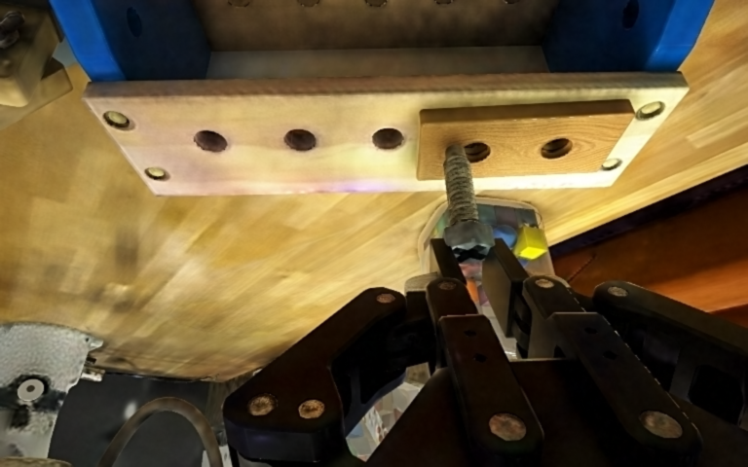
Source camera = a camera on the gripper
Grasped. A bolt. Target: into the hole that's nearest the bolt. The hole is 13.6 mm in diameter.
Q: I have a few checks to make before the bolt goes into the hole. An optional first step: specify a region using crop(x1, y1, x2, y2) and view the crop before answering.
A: crop(380, 90, 530, 240)
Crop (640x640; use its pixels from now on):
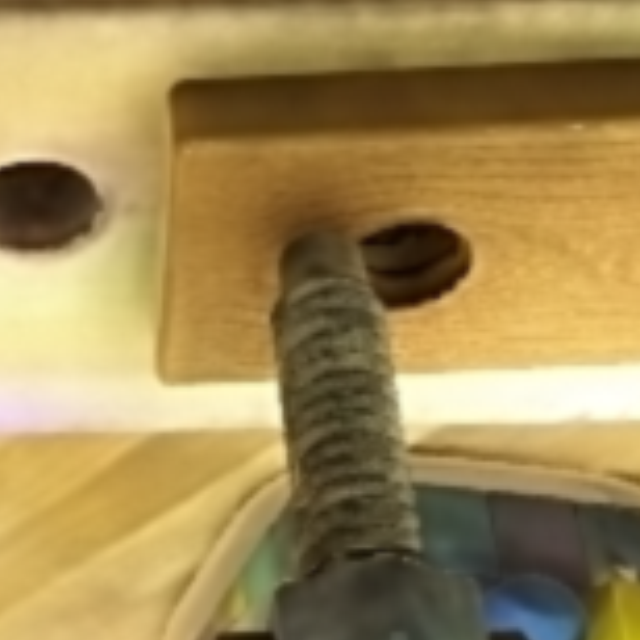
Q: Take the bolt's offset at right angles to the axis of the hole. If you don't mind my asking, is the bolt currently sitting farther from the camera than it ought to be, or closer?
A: closer
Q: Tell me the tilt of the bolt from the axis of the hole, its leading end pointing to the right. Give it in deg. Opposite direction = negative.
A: 1
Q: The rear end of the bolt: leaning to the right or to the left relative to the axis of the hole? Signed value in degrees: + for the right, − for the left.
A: -1
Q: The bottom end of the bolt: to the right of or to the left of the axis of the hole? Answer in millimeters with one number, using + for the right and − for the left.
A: -8.3
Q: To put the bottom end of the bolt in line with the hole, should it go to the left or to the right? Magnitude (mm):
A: right, 8.3 mm
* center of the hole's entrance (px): (404, 267)
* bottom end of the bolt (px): (318, 254)
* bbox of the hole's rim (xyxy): [339, 224, 470, 308]
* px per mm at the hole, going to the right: 9.8
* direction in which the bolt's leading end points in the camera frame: [-0.01, -0.87, 0.49]
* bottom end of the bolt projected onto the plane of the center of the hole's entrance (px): (316, 240)
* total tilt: 1°
